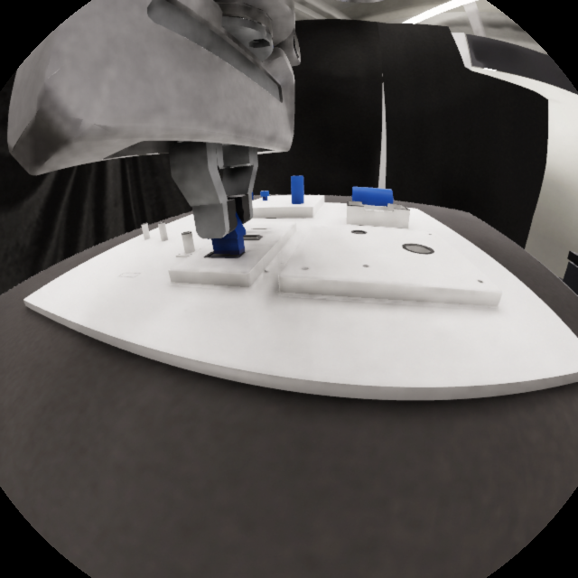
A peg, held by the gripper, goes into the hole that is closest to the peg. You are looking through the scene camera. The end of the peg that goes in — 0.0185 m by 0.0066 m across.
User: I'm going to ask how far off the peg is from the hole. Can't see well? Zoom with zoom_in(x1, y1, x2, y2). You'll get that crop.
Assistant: zoom_in(170, 210, 270, 310)
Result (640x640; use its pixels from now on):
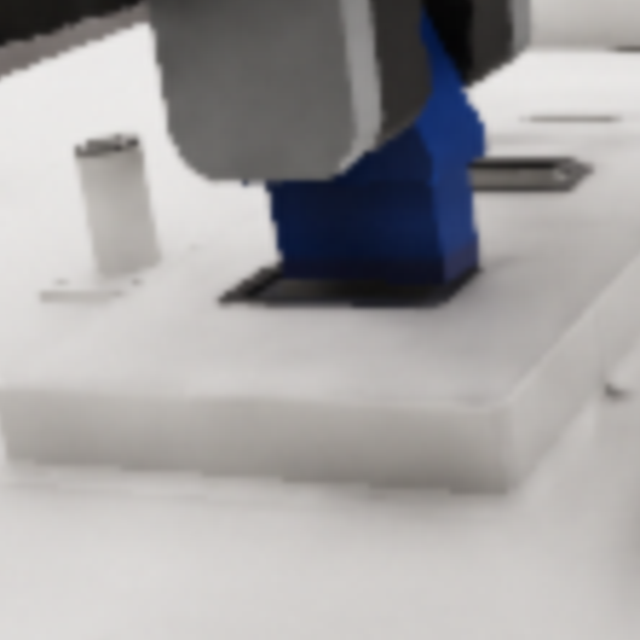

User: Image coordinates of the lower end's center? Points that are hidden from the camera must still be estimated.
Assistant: (380, 269)

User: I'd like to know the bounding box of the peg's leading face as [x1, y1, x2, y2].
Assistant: [282, 256, 482, 284]

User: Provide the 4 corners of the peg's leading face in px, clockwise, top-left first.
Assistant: (282, 279), (320, 256), (482, 259), (446, 284)

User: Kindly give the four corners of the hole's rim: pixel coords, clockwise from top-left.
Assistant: (239, 297), (277, 270), (457, 271), (423, 299)

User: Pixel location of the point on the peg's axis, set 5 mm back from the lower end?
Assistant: (371, 218)

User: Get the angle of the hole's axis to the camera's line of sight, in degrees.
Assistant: 73 deg

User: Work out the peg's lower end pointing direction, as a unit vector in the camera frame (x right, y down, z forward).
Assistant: [0.08, 0.88, 0.46]

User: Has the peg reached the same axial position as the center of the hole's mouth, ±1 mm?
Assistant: Yes

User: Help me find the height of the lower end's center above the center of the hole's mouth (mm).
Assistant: 1 mm

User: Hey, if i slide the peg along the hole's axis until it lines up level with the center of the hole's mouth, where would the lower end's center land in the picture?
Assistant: (381, 277)

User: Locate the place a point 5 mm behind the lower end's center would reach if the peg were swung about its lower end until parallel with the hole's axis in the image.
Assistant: (373, 218)

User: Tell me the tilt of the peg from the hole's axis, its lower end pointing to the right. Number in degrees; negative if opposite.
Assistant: 2

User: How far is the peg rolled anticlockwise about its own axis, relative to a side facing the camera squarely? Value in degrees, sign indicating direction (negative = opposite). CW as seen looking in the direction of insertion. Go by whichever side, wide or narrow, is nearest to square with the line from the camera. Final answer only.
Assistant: -35

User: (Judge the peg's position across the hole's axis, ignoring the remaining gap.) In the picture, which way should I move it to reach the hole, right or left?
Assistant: left

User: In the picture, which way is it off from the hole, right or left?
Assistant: right

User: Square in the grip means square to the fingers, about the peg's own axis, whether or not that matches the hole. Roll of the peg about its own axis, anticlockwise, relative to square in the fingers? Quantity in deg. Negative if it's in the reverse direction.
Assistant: -5
